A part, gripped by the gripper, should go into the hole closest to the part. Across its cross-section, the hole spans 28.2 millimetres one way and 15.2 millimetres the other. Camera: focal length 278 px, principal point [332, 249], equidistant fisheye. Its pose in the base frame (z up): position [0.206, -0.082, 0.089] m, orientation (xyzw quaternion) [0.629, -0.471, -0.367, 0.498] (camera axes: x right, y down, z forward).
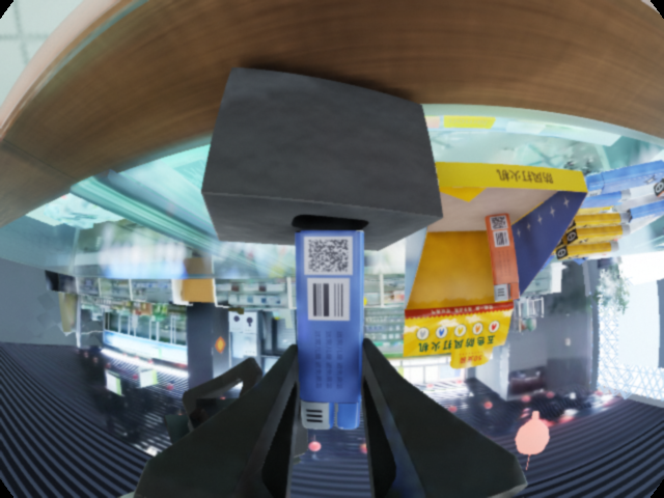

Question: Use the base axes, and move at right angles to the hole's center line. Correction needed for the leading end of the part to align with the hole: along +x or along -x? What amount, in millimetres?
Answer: 0.1 mm -x
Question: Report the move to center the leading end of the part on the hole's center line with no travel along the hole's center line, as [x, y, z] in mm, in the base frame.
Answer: [-0.1, -0.1, 0.0]
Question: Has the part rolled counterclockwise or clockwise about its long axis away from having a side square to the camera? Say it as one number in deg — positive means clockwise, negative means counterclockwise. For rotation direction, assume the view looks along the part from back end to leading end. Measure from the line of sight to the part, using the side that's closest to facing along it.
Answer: -6
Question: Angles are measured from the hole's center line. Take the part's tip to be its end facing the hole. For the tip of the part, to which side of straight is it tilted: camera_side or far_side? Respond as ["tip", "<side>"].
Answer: ["tip", "camera_side"]
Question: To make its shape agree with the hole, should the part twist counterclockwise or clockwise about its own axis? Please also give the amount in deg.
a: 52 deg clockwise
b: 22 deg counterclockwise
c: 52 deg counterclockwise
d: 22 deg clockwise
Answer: d
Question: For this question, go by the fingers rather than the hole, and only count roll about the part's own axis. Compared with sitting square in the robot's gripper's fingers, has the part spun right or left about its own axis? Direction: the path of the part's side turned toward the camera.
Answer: Left
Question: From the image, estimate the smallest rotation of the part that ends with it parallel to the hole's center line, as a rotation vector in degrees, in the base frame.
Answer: [-4, 14, 0]
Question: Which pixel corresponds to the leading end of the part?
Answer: [329, 231]
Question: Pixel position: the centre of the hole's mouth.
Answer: [329, 223]
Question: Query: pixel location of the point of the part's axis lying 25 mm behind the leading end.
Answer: [330, 298]
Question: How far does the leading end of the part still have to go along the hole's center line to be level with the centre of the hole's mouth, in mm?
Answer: 2.8 mm
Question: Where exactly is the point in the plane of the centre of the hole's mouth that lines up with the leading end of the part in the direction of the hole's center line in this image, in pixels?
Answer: [329, 223]
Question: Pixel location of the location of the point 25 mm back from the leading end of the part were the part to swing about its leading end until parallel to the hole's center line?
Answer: [330, 299]
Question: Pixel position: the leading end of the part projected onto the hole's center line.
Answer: [329, 231]
